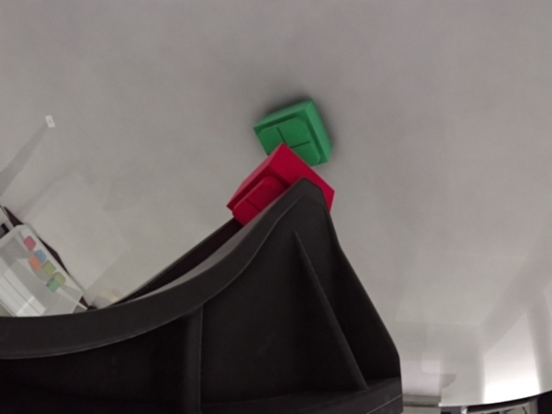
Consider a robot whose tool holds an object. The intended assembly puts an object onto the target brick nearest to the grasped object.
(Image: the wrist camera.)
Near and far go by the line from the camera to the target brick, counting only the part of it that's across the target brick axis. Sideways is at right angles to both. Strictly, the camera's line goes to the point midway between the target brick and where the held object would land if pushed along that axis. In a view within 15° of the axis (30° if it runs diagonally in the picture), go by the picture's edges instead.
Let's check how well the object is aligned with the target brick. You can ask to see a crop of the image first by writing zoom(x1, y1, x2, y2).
zoom(230, 90, 380, 240)
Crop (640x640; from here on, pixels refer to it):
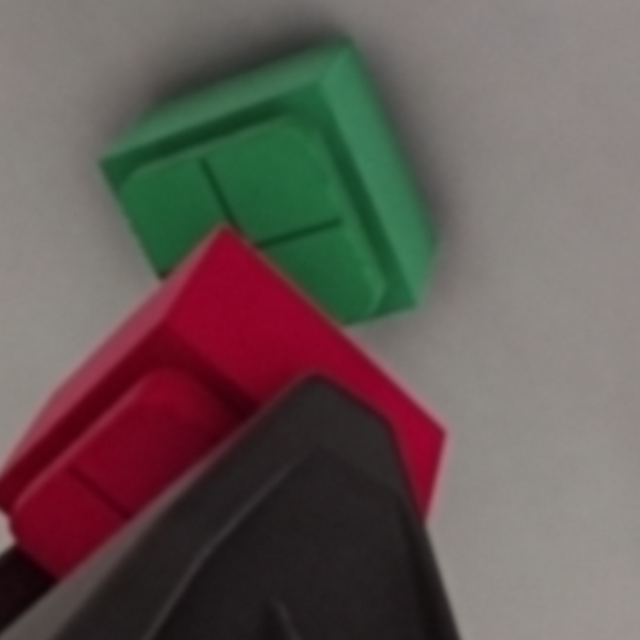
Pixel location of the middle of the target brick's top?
x=246, y=250
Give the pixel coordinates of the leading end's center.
x=241, y=411
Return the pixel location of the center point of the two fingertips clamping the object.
x=208, y=468
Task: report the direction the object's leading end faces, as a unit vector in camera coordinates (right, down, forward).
[0.29, -0.61, 0.74]
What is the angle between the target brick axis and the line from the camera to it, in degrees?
31.3 deg
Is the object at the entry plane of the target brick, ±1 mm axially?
No
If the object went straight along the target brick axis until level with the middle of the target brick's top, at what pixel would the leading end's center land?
x=294, y=302
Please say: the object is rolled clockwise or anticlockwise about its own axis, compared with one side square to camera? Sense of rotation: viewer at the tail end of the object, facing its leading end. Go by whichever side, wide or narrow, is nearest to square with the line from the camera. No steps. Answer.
Clockwise
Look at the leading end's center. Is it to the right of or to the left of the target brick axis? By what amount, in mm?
Right, 8.3 mm
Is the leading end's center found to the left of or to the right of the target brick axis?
Right
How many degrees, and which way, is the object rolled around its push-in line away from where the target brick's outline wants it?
23.9° counterclockwise.
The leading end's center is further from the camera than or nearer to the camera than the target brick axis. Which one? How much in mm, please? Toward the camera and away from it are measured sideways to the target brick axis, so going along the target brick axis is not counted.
Further, 3.4 mm
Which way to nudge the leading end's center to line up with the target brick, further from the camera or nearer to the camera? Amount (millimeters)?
Nearer, 3.4 mm
